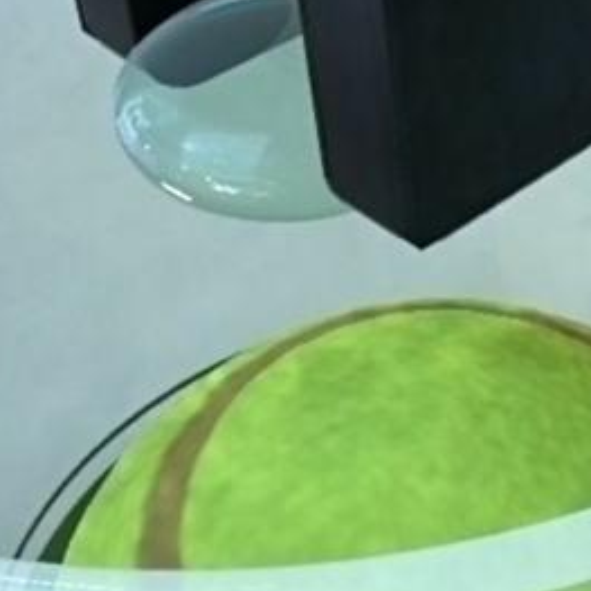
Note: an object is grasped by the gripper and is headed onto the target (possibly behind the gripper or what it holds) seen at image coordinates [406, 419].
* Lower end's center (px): (298, 137)
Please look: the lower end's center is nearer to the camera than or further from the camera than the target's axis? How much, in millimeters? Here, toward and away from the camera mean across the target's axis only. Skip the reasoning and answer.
Nearer, 1 mm
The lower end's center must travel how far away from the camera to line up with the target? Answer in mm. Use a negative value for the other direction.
1
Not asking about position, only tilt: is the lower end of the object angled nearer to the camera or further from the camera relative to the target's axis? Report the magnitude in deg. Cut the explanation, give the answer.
Nearer, 1°
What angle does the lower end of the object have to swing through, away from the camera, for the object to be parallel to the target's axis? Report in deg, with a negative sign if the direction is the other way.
1
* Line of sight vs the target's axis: 43°
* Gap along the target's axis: 29 mm
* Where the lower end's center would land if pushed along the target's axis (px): (358, 440)
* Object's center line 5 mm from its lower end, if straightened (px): (285, 73)
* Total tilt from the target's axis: 2°
